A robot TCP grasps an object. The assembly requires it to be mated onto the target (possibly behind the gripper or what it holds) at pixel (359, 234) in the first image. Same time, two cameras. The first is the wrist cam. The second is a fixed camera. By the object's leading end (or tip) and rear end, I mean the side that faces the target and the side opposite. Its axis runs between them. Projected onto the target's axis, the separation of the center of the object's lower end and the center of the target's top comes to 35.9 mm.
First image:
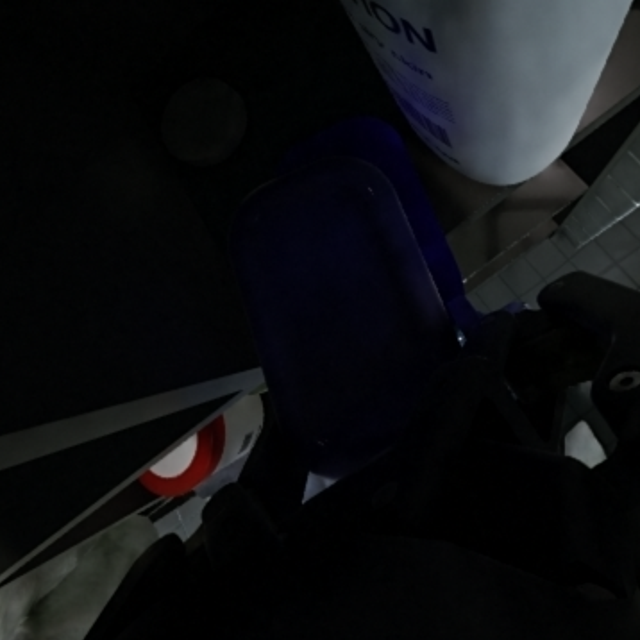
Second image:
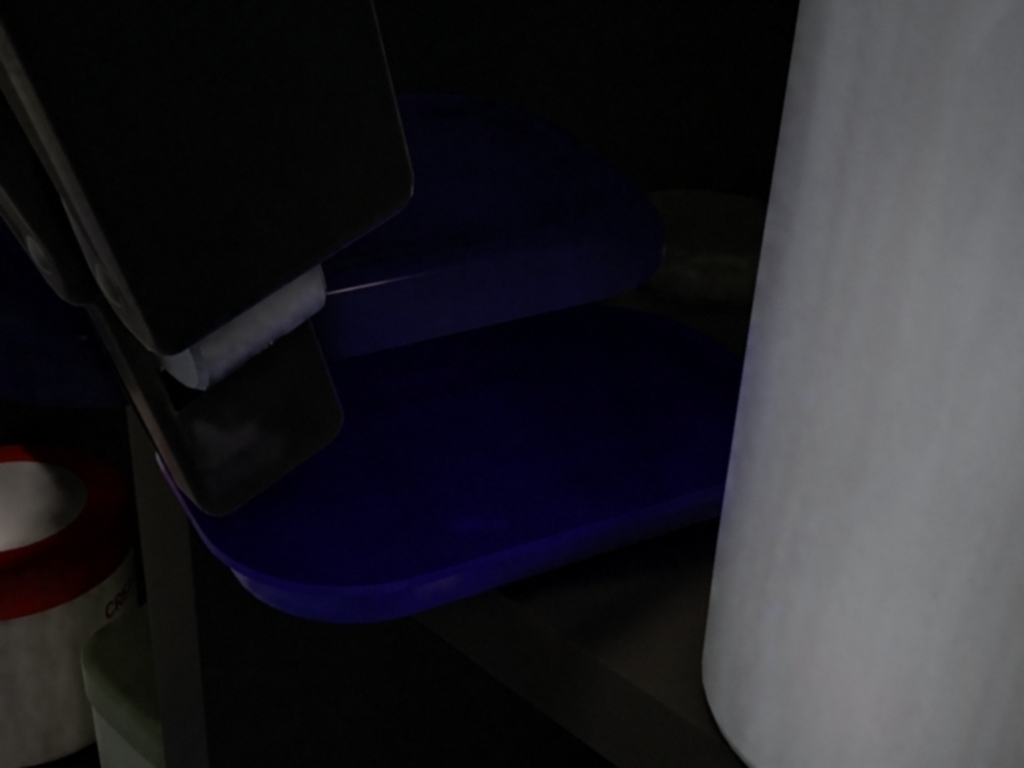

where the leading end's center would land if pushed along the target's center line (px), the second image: (310, 434)
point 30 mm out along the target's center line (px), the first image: (336, 223)
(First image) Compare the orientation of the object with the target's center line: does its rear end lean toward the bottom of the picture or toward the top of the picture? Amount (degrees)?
2 deg up
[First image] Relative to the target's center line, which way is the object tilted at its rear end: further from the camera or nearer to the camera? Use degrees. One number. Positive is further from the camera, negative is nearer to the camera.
-6
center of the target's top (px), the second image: (494, 416)
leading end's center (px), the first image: (340, 306)
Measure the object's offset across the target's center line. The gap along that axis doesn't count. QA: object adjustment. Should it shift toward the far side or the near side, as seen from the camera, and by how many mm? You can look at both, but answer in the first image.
Far side, 11.3 mm
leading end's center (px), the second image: (304, 233)
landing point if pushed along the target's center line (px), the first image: (367, 306)
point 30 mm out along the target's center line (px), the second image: (502, 257)
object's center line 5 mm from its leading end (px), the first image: (336, 306)
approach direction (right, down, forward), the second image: [-0.05, 0.88, 0.47]
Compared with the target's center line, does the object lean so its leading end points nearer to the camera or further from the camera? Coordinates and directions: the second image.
further
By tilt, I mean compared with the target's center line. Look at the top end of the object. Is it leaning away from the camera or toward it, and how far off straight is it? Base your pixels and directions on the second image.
Toward the camera, 6 degrees
